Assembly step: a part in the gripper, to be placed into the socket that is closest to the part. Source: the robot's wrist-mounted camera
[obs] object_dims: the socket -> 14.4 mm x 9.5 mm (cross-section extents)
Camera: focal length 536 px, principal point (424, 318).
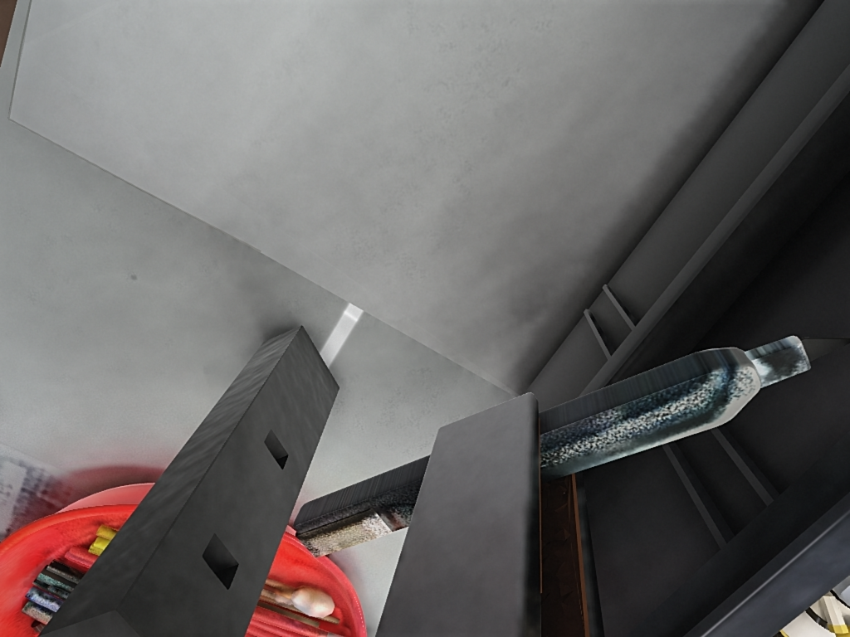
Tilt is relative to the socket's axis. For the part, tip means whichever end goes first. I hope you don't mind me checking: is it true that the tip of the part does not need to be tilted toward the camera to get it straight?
No

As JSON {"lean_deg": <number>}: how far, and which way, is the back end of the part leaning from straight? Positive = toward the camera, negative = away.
{"lean_deg": 11}

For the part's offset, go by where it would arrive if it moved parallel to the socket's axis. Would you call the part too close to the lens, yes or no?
No

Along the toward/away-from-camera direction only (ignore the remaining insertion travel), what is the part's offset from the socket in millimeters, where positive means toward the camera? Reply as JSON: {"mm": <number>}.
{"mm": -2.1}

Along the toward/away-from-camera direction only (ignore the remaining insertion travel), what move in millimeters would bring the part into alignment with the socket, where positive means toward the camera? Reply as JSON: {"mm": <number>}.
{"mm": 2.1}
